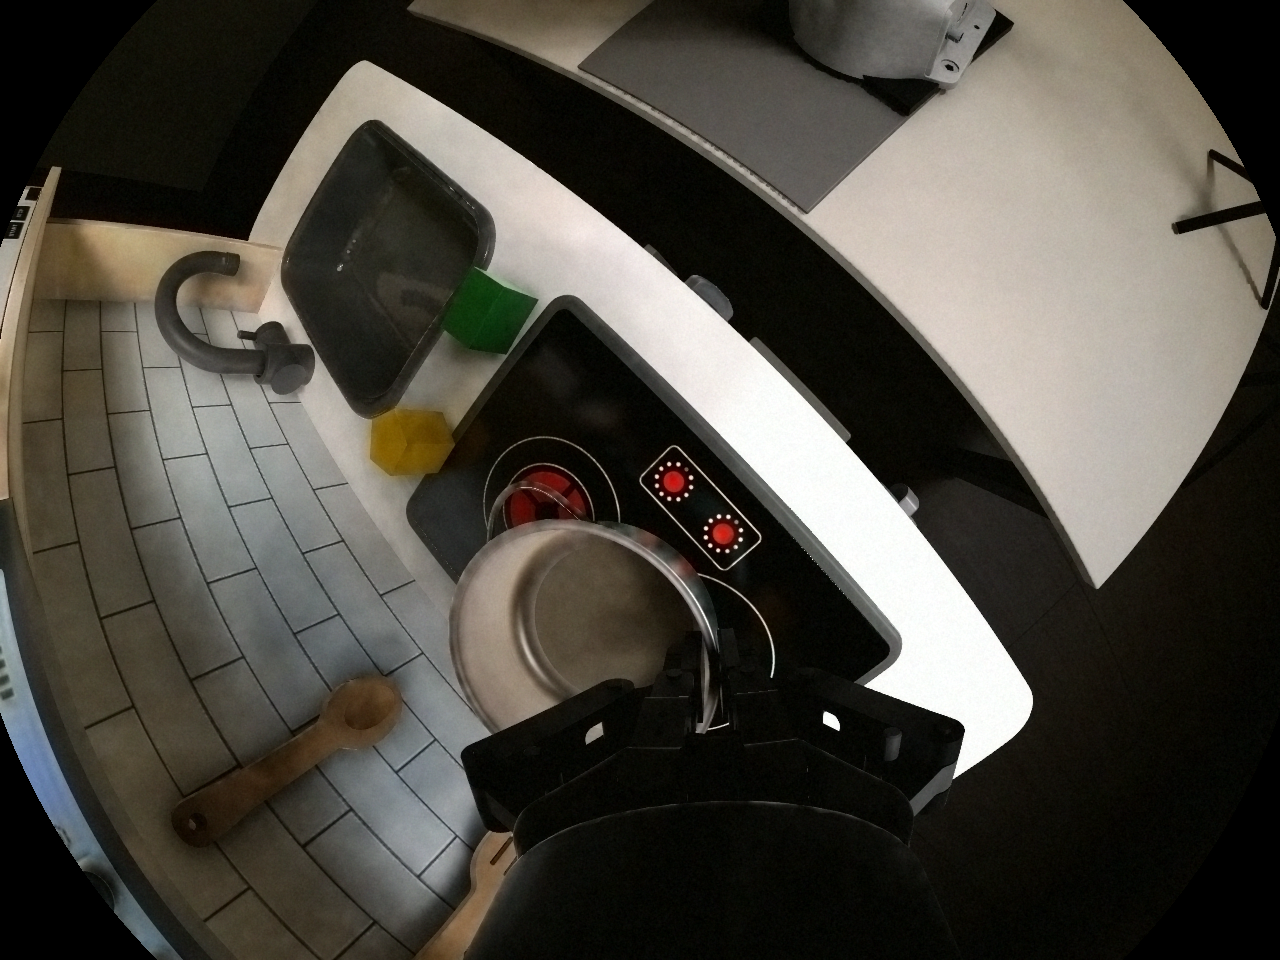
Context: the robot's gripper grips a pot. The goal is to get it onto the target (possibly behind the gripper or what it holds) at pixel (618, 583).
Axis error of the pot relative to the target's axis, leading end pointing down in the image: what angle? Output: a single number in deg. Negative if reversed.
7.0
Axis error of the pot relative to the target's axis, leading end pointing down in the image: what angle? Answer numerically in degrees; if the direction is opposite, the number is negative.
7.0
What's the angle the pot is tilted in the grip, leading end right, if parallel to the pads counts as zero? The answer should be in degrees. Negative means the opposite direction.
7.7
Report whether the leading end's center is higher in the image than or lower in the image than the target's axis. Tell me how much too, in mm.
lower, 11 mm
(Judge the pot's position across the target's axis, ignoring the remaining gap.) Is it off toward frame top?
No
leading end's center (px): (610, 627)
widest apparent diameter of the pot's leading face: 192 px
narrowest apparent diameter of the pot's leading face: 171 px
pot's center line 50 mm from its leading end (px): (571, 664)
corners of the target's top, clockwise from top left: (562, 303), (895, 651), (667, 792), (409, 514)
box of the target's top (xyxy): [409, 303, 895, 792]
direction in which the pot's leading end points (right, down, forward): [0.26, -0.03, 0.97]
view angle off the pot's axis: 26.9 degrees
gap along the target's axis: 32 mm
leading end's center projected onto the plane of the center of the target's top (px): (630, 603)
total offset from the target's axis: 13 mm
